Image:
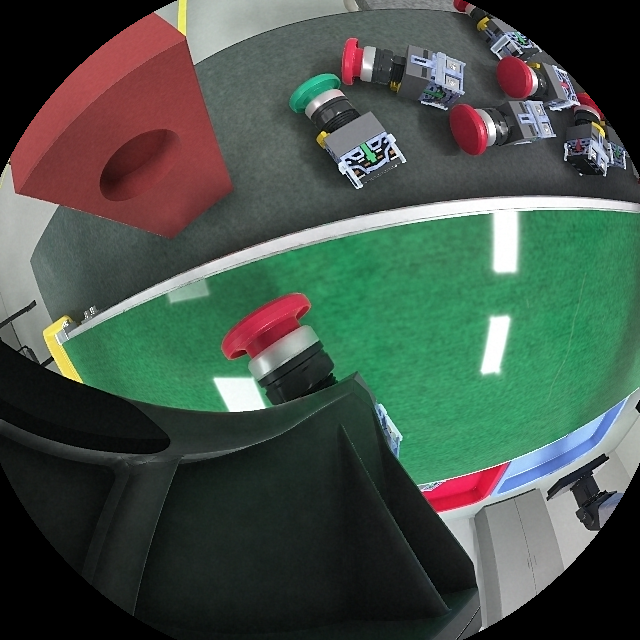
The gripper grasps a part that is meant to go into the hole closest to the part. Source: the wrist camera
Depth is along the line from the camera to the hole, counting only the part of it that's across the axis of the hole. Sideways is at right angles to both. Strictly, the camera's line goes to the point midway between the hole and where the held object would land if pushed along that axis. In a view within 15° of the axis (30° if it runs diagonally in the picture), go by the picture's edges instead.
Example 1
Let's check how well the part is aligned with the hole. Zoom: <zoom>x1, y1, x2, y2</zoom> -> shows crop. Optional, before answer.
<zoom>0, 120, 390, 510</zoom>
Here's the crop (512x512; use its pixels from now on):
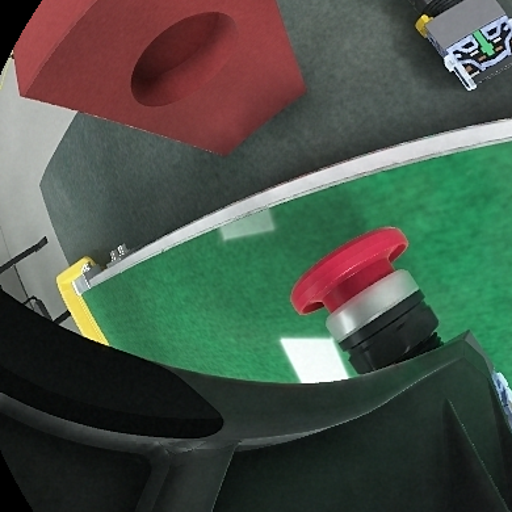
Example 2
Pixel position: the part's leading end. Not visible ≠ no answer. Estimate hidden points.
(340, 257)
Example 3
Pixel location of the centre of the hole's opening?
(186, 62)
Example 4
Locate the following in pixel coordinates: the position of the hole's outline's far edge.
(202, 86)
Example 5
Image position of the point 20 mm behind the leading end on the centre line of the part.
(377, 314)
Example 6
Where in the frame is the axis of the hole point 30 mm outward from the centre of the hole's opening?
(227, 125)
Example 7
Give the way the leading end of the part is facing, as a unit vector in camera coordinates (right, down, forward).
[-0.56, -0.82, 0.07]
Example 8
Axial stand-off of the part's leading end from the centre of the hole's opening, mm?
83.7 mm
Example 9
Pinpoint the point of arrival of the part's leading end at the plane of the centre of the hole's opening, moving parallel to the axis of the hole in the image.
(196, 58)
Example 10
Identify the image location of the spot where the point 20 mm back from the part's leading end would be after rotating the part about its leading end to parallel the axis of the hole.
(381, 306)
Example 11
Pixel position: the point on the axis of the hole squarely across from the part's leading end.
(332, 265)
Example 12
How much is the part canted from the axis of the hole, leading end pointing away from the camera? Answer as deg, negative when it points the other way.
20.1
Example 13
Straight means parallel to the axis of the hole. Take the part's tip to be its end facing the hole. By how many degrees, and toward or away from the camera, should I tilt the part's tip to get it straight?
20.1 degrees, toward the camera.
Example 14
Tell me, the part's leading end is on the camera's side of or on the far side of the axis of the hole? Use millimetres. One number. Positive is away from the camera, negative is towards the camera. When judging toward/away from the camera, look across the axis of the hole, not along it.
1.7
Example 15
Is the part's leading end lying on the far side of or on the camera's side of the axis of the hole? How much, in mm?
1.7 mm to the far side
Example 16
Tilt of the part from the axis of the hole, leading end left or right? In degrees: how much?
6.7 degrees right
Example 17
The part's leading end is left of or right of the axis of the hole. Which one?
right
